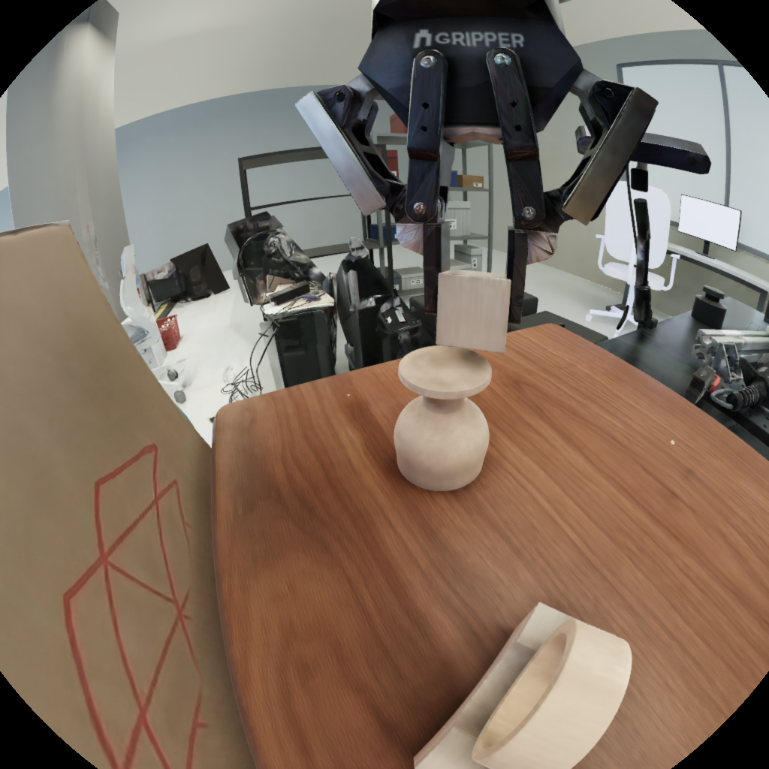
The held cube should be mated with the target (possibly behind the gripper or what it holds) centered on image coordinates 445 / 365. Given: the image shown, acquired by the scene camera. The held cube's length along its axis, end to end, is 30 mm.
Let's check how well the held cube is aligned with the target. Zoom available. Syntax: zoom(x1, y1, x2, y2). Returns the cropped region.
zoom(340, 220, 610, 490)
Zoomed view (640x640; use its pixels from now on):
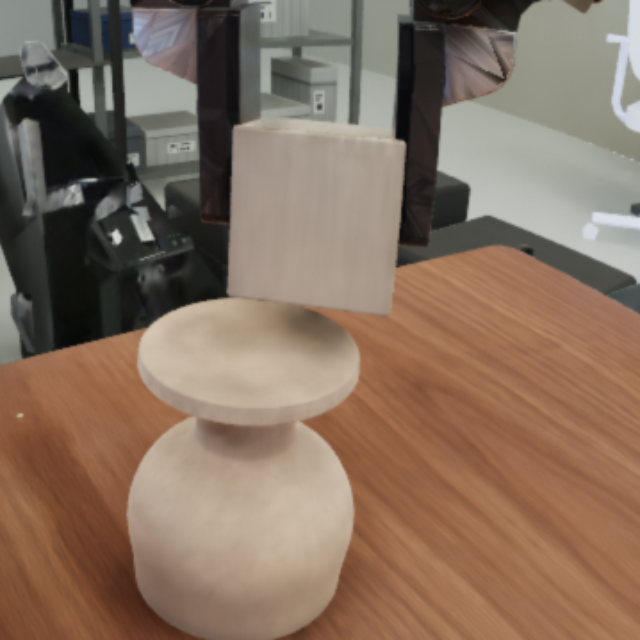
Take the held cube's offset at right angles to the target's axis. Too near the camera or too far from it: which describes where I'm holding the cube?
Too far from it.
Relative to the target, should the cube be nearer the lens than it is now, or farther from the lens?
Nearer
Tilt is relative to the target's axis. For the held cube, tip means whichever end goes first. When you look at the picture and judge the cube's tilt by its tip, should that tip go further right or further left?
The tip should go further right.
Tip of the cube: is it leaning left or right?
Left.
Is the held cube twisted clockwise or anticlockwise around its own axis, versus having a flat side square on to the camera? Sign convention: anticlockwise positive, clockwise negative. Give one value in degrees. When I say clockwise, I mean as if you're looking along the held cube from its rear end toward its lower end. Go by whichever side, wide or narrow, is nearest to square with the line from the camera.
-4
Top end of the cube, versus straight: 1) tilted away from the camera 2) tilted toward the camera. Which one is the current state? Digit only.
1
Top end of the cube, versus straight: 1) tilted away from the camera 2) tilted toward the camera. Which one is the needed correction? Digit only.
2
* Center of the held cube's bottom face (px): (315, 285)
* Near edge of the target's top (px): (240, 406)
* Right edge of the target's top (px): (360, 352)
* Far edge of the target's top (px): (255, 296)
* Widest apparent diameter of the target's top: 221 px
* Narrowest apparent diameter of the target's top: 110 px
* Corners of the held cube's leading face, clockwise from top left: (253, 259), (390, 276), (390, 319), (225, 297)
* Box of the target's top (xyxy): [138, 296, 359, 406]
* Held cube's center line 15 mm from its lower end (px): (322, 206)
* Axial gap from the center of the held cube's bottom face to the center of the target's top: 0.9 cm
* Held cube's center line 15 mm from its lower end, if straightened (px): (320, 209)
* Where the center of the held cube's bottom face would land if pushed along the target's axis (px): (312, 328)
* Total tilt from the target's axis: 9°
